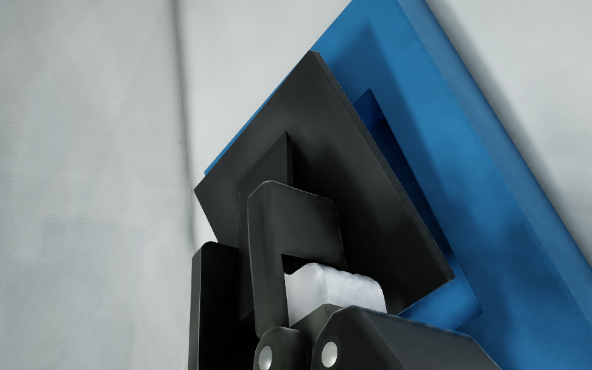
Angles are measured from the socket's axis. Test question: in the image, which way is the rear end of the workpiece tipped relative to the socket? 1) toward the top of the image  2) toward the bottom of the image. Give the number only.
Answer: 2
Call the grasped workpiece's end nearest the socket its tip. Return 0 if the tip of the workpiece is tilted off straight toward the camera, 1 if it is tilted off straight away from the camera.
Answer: 1
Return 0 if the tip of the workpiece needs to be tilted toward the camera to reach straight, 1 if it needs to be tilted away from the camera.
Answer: 0
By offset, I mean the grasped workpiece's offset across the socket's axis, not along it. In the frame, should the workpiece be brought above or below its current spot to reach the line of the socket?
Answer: Below
